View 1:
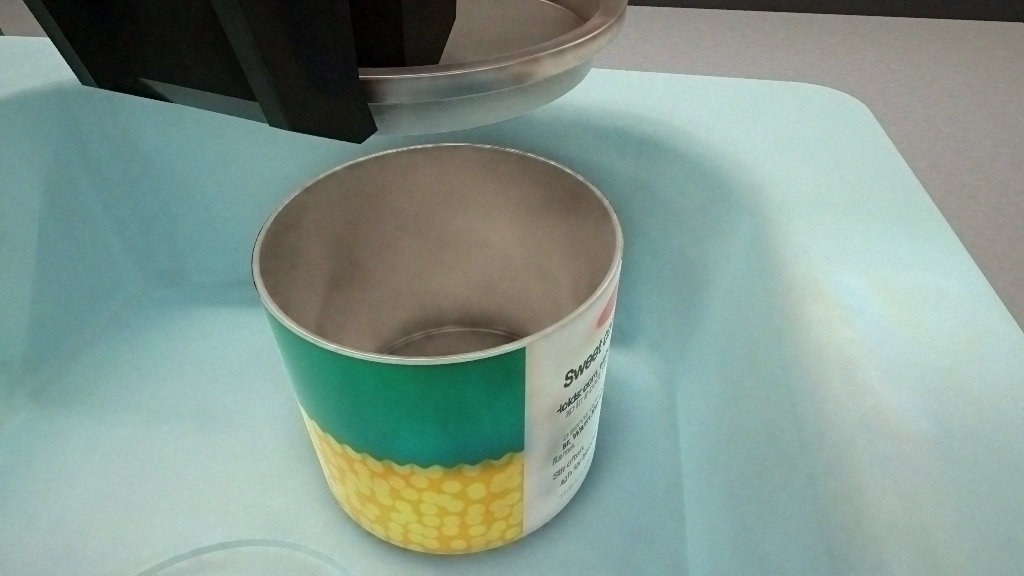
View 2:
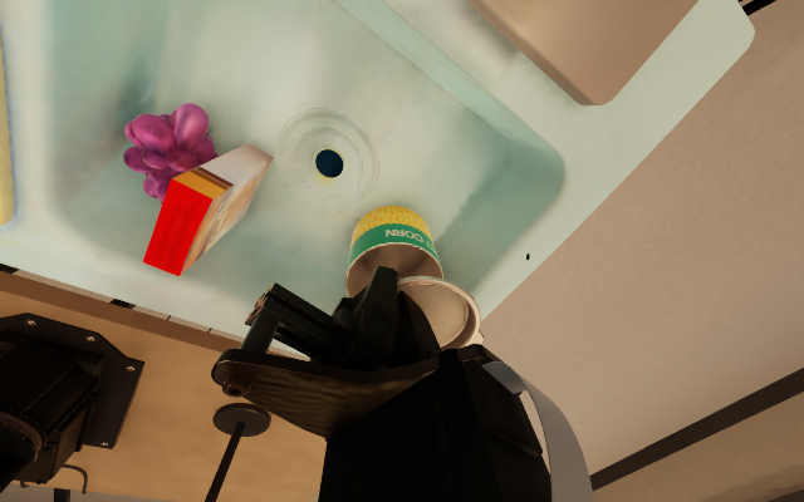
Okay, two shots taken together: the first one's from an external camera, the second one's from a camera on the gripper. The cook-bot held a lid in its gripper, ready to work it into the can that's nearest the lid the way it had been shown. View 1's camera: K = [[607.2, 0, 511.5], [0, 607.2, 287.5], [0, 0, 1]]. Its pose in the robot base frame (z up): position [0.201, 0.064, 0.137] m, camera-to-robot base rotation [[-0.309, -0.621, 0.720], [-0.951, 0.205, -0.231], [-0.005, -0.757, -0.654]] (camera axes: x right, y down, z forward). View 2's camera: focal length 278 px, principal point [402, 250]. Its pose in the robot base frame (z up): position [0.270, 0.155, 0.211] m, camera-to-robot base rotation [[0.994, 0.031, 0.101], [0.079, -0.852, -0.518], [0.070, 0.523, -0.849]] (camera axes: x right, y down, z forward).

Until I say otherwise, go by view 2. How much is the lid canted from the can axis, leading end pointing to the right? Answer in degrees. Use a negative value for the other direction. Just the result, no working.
1
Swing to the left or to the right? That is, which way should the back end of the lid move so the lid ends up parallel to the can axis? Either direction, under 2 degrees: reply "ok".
ok
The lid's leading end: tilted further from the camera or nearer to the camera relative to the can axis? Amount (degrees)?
1 degree further
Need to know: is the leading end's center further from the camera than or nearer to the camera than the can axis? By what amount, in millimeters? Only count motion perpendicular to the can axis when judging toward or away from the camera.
2.9 mm further
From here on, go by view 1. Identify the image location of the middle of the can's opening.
[440, 227]
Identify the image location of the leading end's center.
[416, 51]
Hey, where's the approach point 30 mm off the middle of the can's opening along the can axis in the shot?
[422, 43]
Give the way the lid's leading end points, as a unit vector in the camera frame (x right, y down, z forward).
[0.01, 0.75, 0.66]
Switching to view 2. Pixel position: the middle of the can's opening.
[395, 285]
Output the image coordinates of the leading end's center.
[418, 316]
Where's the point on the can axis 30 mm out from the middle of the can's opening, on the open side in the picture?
[397, 322]
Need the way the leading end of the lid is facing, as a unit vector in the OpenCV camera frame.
[-0.06, -0.52, 0.85]
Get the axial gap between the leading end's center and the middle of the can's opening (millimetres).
25.0
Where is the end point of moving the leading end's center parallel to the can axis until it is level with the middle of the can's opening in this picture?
[413, 286]
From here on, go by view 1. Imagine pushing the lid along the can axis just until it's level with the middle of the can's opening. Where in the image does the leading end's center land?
[431, 192]
